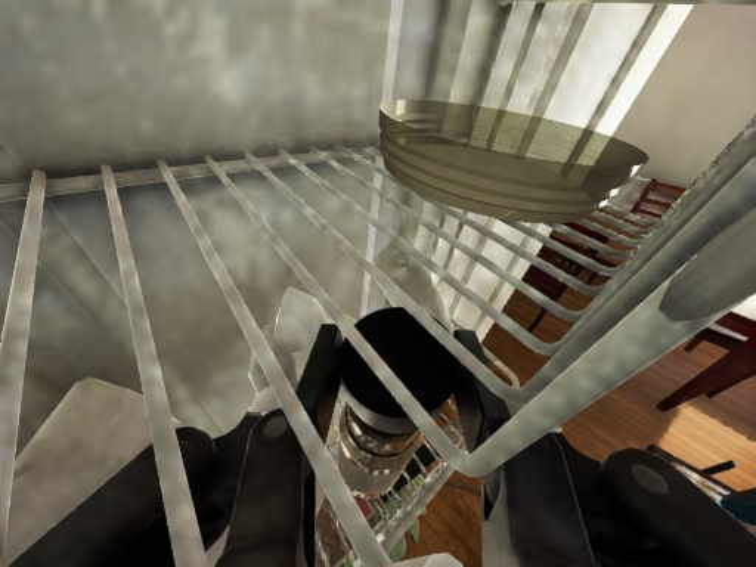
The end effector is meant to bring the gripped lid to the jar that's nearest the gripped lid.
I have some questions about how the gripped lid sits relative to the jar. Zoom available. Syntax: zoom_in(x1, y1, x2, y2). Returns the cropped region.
zoom_in(280, 320, 490, 530)
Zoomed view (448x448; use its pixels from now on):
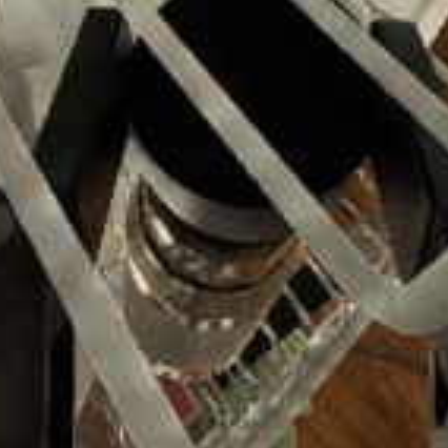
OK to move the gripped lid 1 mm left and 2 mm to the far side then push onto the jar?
No. Tilt the gripped lid's tail end 5.2° right and 7.1° to the far side, pivoting on its lower end. Then make that move, and slide it straight on.
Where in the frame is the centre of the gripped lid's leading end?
(248, 116)
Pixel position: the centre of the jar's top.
(228, 168)
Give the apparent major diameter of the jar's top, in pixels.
175 px
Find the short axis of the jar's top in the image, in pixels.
160 px
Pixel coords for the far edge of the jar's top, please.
(248, 96)
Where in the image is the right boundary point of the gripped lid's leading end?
(363, 149)
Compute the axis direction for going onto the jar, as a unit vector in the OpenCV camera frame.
[-0.10, 0.75, 0.65]
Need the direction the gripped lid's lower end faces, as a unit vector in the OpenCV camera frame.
[0.02, 0.69, 0.72]
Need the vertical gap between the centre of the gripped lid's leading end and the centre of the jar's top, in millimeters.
26 mm
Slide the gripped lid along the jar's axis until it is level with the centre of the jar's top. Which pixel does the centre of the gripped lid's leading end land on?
(231, 177)
